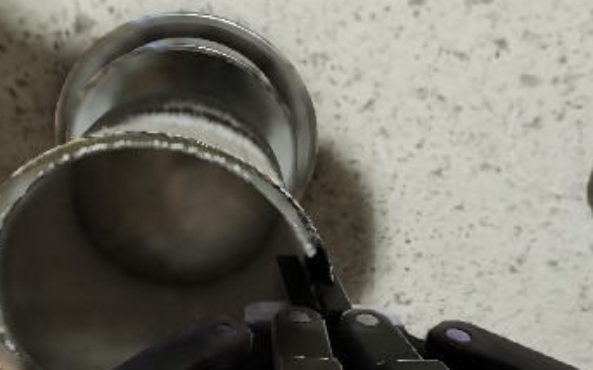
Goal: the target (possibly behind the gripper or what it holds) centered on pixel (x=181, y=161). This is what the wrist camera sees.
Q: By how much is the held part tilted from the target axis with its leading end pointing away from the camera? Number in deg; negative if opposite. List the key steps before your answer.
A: If it were straight, the held part would be seen about 30° from end-on
It's seen about 24° from end-on
Its back end leans 30 - 24 = 6° nearer to the camera, so its leading end points further from the camera
Answer: 6

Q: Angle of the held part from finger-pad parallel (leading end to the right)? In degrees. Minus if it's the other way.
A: 2

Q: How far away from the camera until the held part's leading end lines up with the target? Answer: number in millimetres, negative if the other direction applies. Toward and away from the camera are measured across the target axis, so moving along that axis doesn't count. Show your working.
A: Leading end at (176, 194), target at (181, 161)
Gap along the axis ≈ 33.4 mm
Pushed straight in, it lands at (183, 160)
Its miss has a component of 1.1 px nearer to the camera
Scale that way ≈ 1.88 px/mm
Offset = 1.1 / 1.88 = 0.6 mm
Answer: 0.6
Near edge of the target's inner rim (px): (204, 52)
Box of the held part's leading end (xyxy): [72, 92, 280, 282]
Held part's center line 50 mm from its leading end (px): (161, 254)
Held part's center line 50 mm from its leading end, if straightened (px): (161, 266)
